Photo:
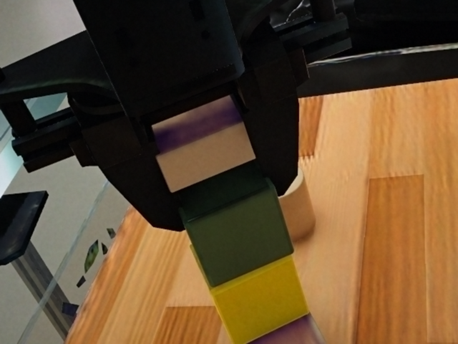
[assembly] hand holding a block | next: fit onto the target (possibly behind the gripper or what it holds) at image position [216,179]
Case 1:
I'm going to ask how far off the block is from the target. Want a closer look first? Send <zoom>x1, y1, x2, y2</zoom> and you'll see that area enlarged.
<zoom>110, 60, 290, 240</zoom>
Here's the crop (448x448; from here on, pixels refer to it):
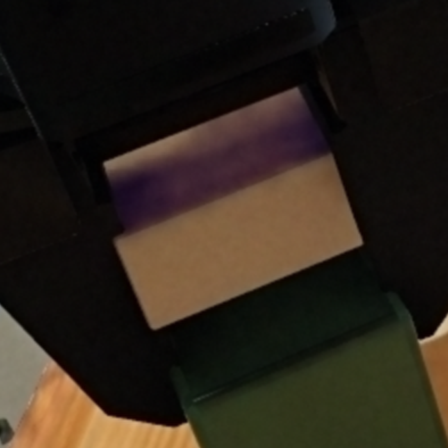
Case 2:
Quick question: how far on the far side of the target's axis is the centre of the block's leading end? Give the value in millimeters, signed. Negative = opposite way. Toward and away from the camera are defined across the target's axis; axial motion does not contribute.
4.7
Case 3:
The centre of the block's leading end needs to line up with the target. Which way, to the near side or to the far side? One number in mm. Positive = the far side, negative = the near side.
-4.7
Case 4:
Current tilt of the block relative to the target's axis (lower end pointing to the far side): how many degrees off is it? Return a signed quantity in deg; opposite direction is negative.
1
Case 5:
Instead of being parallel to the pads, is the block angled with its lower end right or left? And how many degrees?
0 degrees
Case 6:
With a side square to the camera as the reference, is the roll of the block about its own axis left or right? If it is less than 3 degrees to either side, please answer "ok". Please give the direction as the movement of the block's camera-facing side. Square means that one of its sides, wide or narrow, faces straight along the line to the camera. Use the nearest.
ok
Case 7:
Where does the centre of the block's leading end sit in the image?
[239, 225]
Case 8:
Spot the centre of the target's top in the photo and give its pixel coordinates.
[265, 297]
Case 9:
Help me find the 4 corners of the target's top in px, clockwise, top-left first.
[132, 283], [339, 197], [412, 312], [180, 409]
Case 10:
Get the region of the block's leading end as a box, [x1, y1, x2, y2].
[109, 127, 384, 335]
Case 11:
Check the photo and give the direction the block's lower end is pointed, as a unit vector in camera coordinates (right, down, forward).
[0.28, 0.75, 0.59]
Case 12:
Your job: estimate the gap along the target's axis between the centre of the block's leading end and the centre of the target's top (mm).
8.5
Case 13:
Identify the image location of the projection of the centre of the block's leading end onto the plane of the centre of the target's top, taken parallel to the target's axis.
[259, 276]
